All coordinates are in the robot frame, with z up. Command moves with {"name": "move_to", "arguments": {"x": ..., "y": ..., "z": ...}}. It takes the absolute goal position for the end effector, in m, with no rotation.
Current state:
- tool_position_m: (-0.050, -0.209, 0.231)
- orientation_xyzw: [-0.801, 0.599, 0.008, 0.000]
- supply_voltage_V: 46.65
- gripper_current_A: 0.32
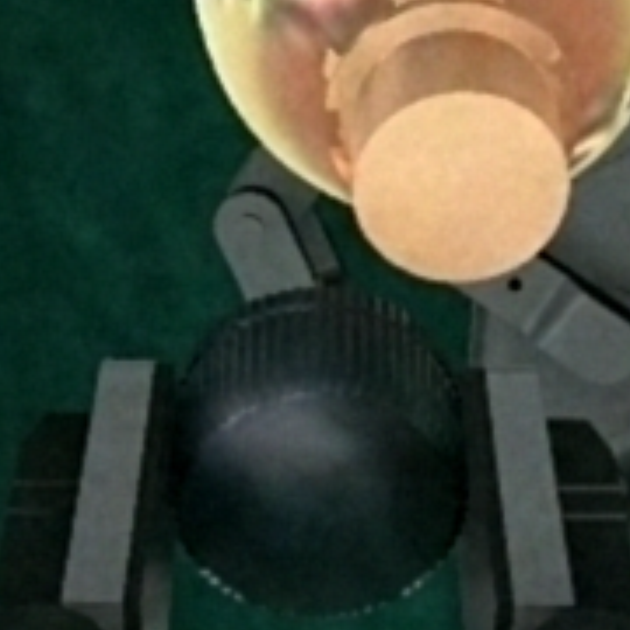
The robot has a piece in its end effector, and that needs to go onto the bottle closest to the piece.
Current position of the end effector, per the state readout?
(-0.050, -0.209, 0.231)

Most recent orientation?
[-0.801, 0.599, 0.008, 0.000]

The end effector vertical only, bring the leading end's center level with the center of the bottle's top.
{"name": "move_to", "arguments": {"x": -0.050, "y": -0.209, "z": 0.198}}
